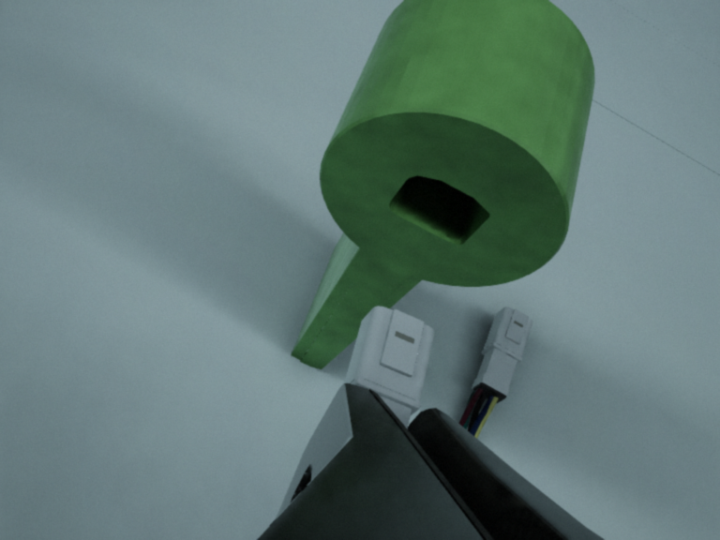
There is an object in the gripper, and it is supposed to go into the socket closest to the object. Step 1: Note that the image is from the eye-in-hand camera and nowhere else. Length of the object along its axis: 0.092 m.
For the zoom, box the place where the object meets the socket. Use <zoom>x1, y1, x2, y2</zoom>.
<zoom>260, 80, 660, 480</zoom>
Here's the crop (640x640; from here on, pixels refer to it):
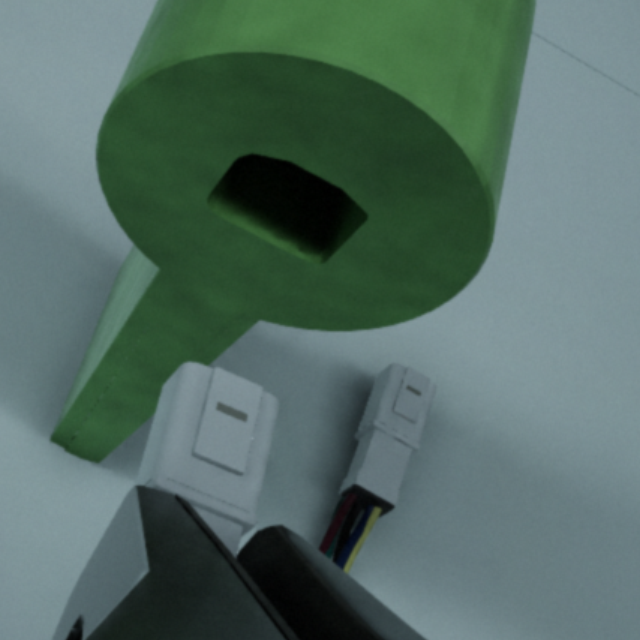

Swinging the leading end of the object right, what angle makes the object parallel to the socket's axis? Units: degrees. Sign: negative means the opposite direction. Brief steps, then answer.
Leading end at [223, 391]
10 mm back along its center line: [197, 477]
If it were straight, that would be at [195, 476]
The difference has a component of 1.9 px right
At about 10.49 px/mm, that's 1.9 / 10.49 = 0.2 mm
Its rear end leans asin(0.2 / 10) = 1° that way, so its leading end points left
Answer: 1

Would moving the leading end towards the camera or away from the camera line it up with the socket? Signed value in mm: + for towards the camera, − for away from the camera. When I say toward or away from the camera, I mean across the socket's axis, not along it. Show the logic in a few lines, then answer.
Leading end at [223, 391], socket at [286, 207]
Gap along the axis ≈ 27.4 mm
Pushed straight in, it lands at [286, 195]
Its miss has a component of 11.8 px towards the camera
Scale that way ≈ 5.83 px/mm
Offset = 11.8 / 5.83 = 2.0 mm
Answer: -2.0

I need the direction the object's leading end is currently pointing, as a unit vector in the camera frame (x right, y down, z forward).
[0.27, -0.77, 0.57]

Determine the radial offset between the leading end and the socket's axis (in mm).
2.1 mm
